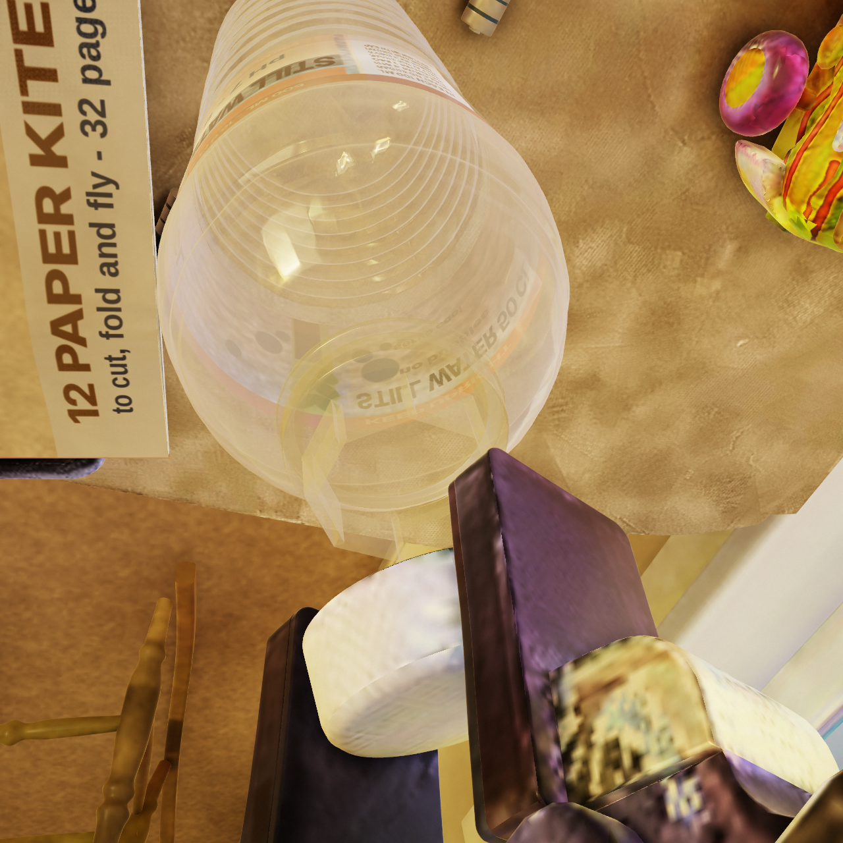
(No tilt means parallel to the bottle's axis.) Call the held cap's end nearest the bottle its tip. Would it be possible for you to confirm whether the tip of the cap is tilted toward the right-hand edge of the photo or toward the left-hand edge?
It is tilted toward the left-hand edge.

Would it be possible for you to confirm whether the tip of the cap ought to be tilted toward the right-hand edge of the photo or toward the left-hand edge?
It ought to be tilted toward the right-hand edge.

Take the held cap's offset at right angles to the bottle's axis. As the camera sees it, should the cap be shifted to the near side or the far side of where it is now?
the near side

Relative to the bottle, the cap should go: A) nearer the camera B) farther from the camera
A

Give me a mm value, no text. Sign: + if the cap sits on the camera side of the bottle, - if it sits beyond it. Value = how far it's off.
-7.9

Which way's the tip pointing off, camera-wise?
Toward the camera.
